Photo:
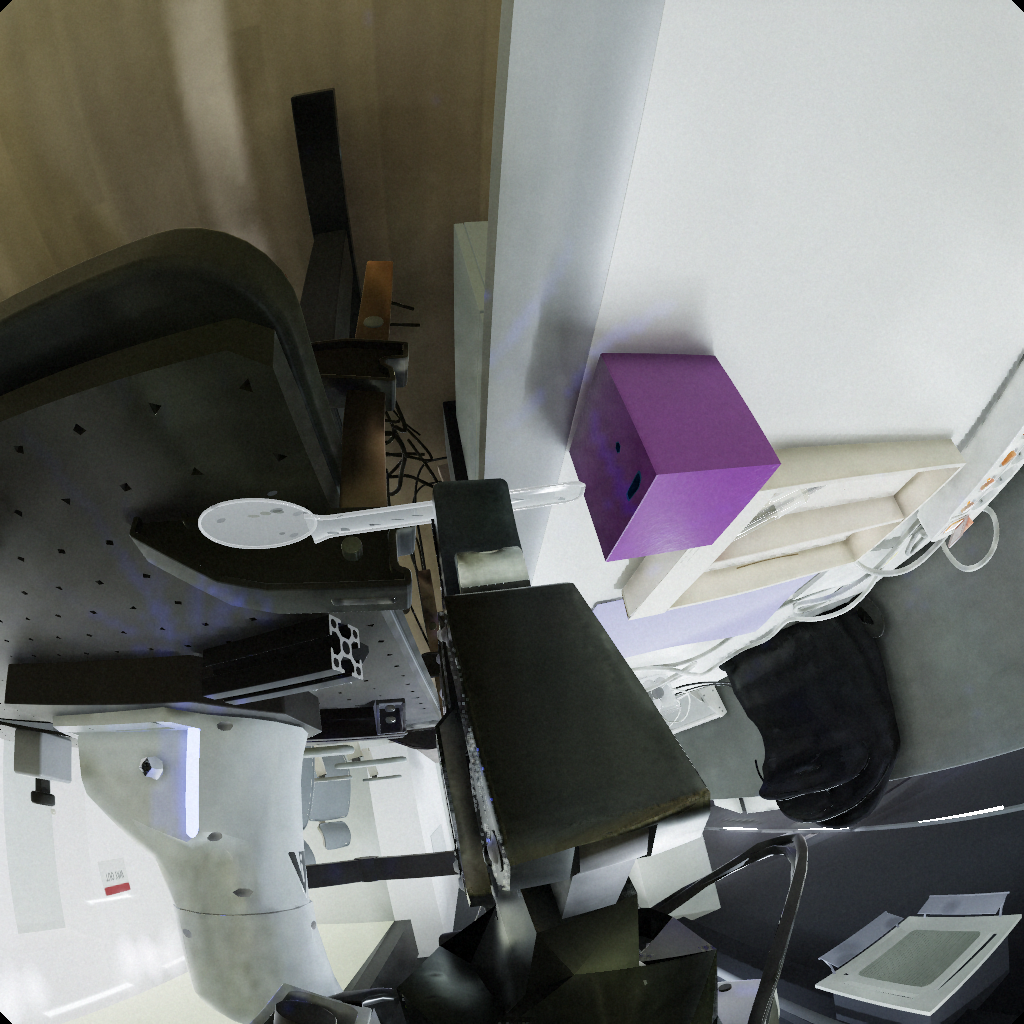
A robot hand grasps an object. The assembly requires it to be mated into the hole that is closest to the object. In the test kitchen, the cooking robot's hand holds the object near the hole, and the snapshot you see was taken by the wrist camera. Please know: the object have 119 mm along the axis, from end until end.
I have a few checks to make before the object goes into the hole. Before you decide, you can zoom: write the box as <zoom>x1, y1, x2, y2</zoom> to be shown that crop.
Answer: <zoom>490, 410, 680, 600</zoom>
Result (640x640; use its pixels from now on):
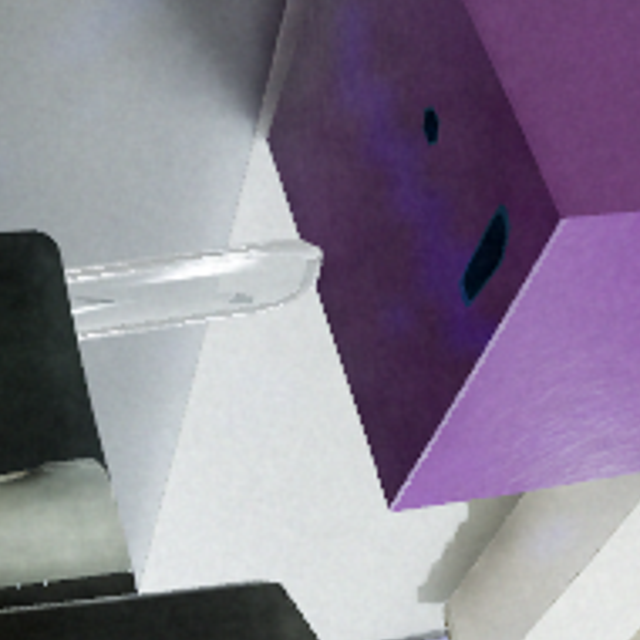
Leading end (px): x=315, y=275
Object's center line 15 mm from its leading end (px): x=162, y=292
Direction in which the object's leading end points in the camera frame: [0.97, -0.12, 0.22]
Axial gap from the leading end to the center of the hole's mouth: 20 mm
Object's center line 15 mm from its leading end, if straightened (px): x=161, y=291
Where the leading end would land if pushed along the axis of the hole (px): x=501, y=256
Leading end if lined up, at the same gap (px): x=302, y=279
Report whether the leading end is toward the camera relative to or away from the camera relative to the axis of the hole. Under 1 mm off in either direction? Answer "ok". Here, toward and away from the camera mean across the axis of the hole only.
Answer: Toward
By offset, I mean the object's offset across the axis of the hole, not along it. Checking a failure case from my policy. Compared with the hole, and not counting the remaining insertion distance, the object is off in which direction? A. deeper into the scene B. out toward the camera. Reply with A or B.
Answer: B
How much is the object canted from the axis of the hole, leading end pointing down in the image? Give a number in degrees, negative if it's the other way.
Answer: -0.5
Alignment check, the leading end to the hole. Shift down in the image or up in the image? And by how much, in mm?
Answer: 0 mm
